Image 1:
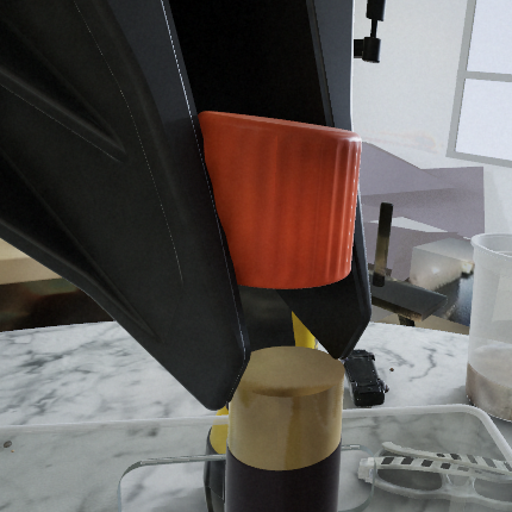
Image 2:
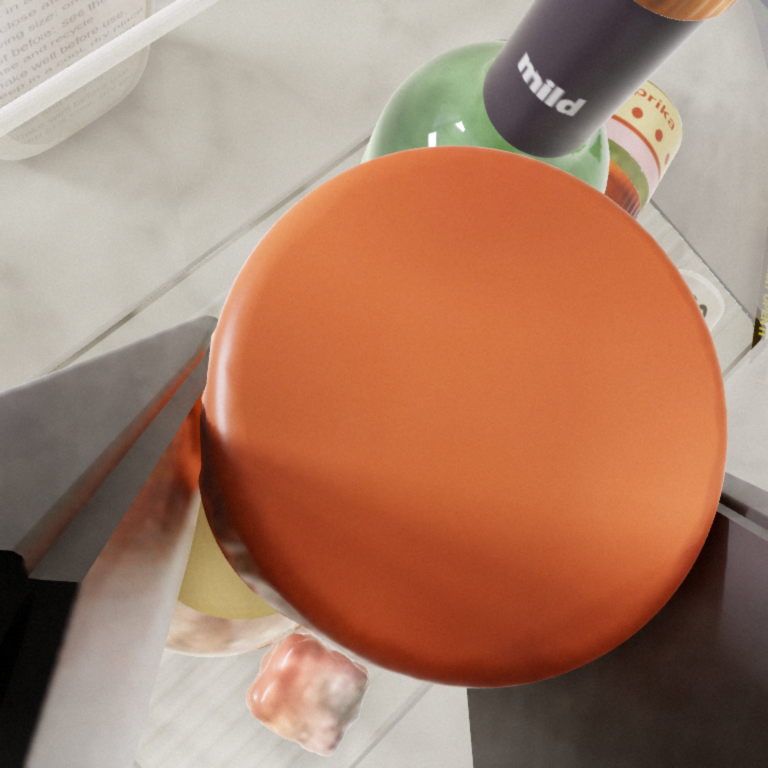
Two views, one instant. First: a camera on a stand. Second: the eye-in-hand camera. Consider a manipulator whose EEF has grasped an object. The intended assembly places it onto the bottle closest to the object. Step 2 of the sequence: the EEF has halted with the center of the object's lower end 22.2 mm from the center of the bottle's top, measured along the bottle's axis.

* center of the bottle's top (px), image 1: (289, 368)
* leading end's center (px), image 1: (275, 263)
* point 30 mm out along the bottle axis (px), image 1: (297, 209)
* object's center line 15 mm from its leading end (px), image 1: (280, 169)
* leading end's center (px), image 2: (377, 456)
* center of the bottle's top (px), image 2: (246, 503)
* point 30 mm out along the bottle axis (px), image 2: (277, 483)
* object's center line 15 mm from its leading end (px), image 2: (445, 419)
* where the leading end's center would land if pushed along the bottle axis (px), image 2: (327, 478)
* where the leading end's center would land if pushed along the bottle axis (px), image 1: (270, 388)

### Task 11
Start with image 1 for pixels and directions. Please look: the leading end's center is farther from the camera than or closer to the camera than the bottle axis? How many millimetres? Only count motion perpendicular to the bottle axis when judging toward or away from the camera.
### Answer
7.1 mm closer

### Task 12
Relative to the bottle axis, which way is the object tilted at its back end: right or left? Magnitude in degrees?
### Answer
1 deg right

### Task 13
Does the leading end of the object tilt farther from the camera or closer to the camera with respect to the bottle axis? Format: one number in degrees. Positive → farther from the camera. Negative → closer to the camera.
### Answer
1

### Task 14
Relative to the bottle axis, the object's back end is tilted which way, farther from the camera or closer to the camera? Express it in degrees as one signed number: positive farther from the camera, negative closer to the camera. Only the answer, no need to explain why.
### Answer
-1

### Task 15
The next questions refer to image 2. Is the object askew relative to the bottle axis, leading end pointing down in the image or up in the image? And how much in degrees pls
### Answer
1 deg down
